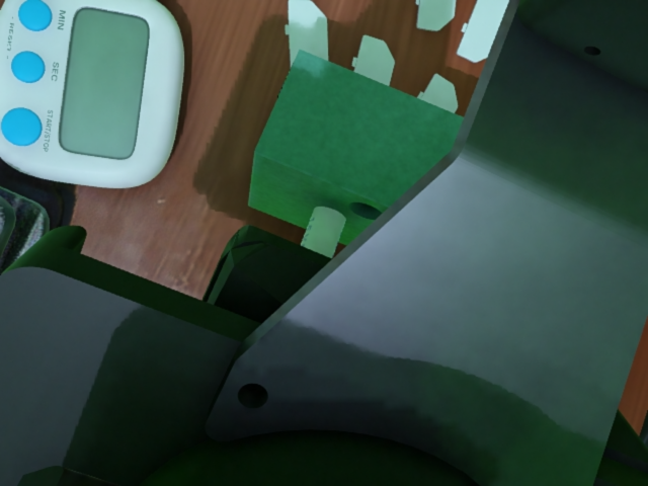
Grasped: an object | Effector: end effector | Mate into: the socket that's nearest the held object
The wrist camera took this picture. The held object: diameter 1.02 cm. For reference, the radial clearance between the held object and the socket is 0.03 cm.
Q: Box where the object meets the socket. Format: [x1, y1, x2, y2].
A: [230, 130, 400, 300]
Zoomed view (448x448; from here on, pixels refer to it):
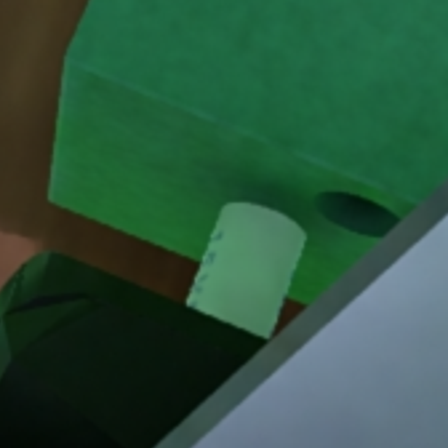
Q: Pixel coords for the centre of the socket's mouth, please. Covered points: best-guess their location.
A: (358, 215)
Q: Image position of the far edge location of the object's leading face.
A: (260, 234)
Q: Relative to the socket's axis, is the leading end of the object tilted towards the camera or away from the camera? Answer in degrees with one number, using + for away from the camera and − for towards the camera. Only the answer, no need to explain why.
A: 0
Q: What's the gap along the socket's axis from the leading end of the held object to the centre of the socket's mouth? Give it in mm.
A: 3 mm
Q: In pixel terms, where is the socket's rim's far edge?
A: (350, 231)
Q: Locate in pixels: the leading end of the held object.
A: (265, 220)
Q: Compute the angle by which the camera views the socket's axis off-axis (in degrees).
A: 68°
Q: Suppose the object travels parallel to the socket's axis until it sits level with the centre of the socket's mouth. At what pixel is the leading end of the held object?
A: (272, 200)
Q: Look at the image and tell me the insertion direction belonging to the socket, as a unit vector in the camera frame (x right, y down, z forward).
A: [0.34, -0.89, 0.30]
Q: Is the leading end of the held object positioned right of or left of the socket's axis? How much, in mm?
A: left, 10 mm
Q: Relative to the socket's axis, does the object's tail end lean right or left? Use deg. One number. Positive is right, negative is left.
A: +1
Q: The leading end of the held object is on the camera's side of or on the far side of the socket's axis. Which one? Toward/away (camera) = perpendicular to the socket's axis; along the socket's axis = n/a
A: far side
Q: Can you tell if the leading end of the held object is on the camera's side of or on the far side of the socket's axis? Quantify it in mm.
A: far side, 5 mm
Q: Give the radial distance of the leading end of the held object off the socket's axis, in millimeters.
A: 11 mm
